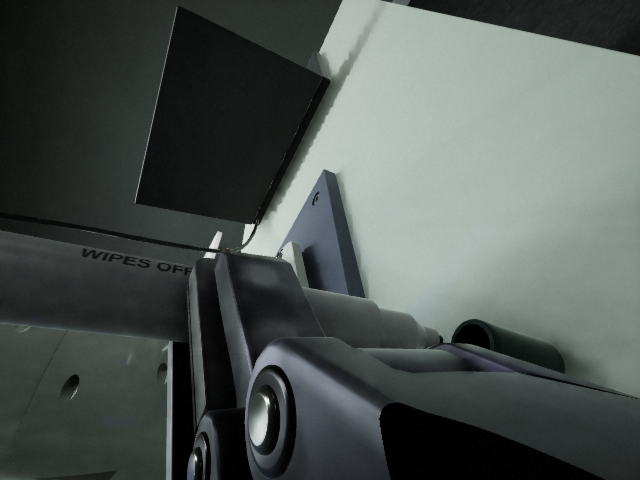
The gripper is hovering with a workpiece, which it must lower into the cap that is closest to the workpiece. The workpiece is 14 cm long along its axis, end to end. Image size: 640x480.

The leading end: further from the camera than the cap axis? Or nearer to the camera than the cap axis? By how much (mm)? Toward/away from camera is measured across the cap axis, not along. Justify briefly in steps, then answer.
Leading end at (441, 340), cap at (471, 346)
Gap along the axis ≈ 6.5 mm
Pushed straight in, it lands at (456, 344)
Its miss has a component of 14.9 px further from the camera
Scale that way ≈ 2.47 px/mm
Offset = 14.9 / 2.47 = 6.0 mm
Answer: further, 6.0 mm
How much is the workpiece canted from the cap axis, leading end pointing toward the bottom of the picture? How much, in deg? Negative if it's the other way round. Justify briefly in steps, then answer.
Leading end at (441, 340)
50 mm back along its center line: (301, 319)
If it were straight, that would be at (301, 302)
The difference has a component of 16.4 px toward the bottom of the picture
At about 3.78 px/mm, that's 16.4 / 3.78 = 4.3 mm
Its rear end leans asin(4.3 / 50) = 5° that way, so its leading end points toward the top of the picture
Answer: -5
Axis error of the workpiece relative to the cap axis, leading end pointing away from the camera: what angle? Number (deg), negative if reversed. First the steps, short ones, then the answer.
If it were straight, the workpiece would be seen about 47° from end-on
It's seen about 44° from end-on
Its rear end leans 47 - 44 = 3° nearer to the camera, so its leading end points further from the camera
Answer: 3
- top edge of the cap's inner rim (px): (475, 324)
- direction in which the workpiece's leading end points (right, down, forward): [0.89, 0.23, 0.40]
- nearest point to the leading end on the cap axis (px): (455, 341)
